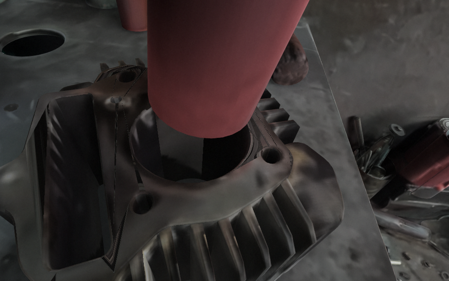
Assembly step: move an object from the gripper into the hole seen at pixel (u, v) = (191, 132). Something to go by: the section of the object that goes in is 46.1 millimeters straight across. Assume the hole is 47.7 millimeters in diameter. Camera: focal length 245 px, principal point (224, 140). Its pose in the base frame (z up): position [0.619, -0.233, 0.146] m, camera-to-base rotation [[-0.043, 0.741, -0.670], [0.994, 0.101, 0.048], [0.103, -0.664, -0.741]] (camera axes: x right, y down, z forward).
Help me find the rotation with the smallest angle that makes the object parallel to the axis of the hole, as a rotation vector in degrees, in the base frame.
[8, -4, 0]

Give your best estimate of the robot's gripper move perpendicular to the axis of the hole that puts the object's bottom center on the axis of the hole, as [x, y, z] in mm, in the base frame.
[16.8, -2.5, 0.0]

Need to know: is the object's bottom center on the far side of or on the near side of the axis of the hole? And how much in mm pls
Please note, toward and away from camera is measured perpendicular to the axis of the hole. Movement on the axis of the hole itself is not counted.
far side, 16.5 mm

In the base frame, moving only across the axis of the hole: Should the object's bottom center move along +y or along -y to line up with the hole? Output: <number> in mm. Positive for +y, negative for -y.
-2.5

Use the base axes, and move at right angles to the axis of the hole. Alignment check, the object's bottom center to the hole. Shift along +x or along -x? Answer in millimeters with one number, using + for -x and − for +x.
-16.8

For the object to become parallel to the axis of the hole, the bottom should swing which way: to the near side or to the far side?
near side

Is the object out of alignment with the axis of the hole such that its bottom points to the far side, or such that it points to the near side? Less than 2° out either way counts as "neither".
far side

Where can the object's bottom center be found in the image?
(202, 96)

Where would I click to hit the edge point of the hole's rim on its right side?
(249, 134)

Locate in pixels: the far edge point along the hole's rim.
(193, 95)

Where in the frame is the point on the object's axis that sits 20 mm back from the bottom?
(211, 57)

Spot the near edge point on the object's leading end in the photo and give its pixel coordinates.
(201, 137)

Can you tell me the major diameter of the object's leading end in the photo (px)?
106 px

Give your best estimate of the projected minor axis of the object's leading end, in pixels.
72 px

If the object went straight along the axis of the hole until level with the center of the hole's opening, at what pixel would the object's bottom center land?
(202, 106)

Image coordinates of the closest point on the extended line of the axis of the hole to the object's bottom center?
(192, 122)

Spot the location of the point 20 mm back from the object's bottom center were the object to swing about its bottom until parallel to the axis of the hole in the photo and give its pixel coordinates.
(204, 54)
